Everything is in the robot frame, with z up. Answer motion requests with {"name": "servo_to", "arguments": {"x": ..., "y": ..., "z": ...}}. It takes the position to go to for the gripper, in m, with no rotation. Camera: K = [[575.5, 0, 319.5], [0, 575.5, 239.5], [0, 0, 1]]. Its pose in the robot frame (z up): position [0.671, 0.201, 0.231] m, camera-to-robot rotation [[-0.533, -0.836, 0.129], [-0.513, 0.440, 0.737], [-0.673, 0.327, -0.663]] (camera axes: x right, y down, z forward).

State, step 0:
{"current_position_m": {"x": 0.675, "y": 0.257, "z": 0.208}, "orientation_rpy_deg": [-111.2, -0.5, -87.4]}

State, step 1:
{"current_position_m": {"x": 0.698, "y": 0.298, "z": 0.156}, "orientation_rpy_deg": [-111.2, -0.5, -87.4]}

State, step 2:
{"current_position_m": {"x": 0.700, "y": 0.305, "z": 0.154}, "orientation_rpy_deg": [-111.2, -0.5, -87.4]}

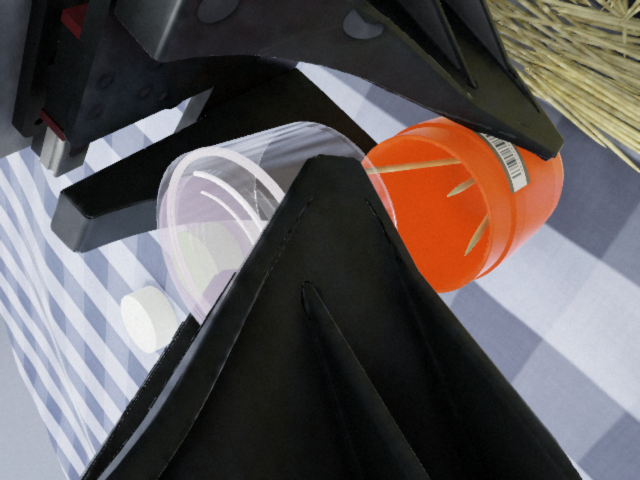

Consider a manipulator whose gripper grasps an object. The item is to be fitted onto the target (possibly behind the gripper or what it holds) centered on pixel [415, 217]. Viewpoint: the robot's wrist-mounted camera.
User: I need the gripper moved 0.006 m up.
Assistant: {"name": "servo_to", "arguments": {"x": 0.700, "y": 0.305, "z": 0.160}}
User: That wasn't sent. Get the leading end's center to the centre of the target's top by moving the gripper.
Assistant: {"name": "servo_to", "arguments": {"x": 0.688, "y": 0.300, "z": 0.129}}
